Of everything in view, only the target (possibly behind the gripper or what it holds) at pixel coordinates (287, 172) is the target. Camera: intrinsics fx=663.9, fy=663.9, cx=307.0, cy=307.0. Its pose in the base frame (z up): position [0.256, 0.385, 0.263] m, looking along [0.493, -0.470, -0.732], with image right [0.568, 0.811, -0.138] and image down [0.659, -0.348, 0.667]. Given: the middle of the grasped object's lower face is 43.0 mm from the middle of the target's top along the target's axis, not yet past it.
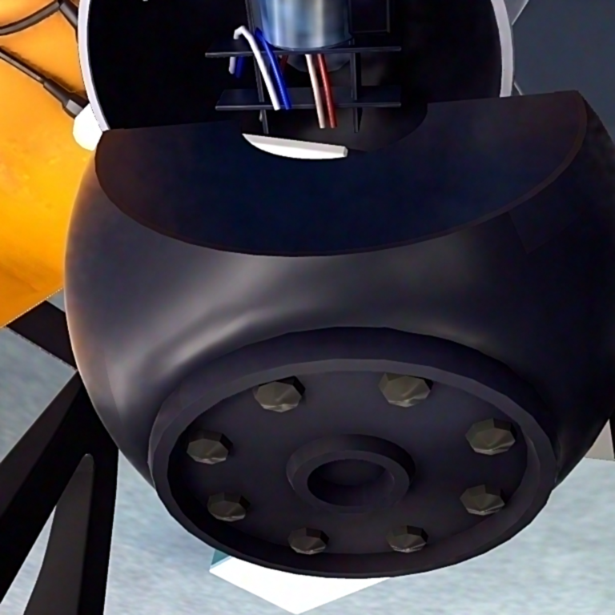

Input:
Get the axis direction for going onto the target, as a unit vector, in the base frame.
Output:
[0.00, 0.00, -1.00]

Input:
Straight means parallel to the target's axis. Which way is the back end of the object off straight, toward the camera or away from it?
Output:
Toward the camera, by 2°.

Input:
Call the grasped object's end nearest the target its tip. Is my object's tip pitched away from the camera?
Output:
Yes.

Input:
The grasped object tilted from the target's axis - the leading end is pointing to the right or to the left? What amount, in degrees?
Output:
left, 6°

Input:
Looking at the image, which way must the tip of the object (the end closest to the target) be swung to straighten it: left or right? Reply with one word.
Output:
right

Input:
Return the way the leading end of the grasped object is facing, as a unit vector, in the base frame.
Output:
[-0.05, -0.09, -0.99]

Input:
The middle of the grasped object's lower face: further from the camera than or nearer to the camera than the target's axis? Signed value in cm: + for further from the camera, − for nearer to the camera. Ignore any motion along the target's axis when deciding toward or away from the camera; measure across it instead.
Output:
-0.61

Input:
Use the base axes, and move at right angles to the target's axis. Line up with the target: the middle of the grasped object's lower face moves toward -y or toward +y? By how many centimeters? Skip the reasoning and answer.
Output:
-y, 1.70 cm

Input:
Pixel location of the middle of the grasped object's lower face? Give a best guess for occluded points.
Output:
(347, 281)

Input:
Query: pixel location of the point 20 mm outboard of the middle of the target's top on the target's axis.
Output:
(273, 218)

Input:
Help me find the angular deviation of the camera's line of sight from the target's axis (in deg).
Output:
32°

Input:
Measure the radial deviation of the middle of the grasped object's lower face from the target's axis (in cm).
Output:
1.90 cm
